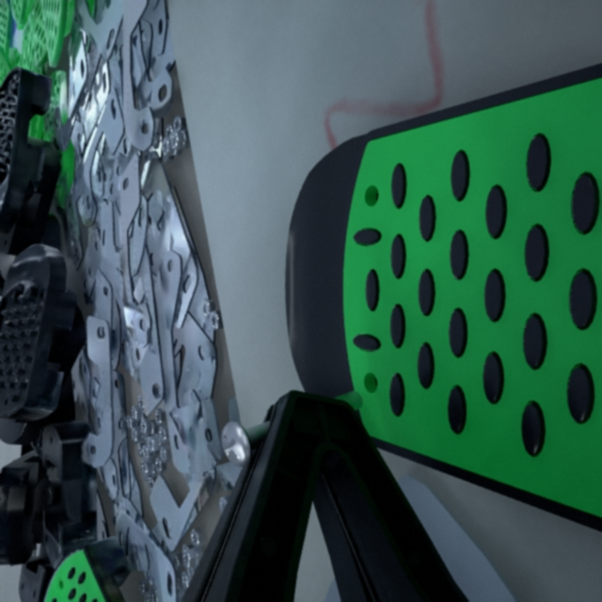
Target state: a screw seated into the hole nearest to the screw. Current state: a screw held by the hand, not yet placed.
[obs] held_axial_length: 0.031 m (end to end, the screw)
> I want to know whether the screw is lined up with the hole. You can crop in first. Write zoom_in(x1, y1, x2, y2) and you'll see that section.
zoom_in(200, 330, 400, 530)
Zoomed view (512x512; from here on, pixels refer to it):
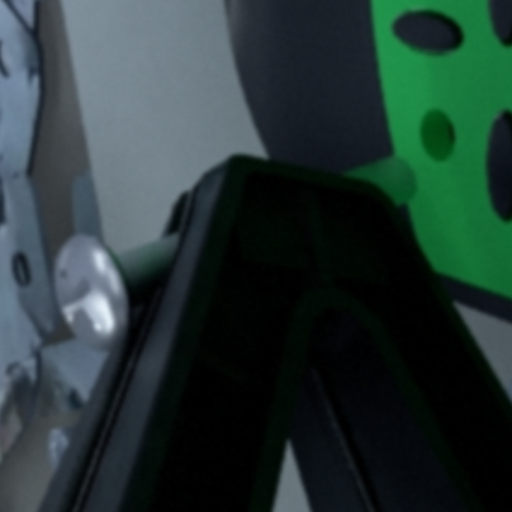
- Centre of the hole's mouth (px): (437,135)
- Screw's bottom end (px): (399,179)
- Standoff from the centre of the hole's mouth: 4.5 mm
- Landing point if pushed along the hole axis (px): (442,172)

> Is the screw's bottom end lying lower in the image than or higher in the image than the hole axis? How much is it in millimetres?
3.0 mm lower

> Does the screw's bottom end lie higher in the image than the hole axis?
No

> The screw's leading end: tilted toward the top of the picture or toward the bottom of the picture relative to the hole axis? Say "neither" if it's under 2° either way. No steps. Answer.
Up
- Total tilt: 9°
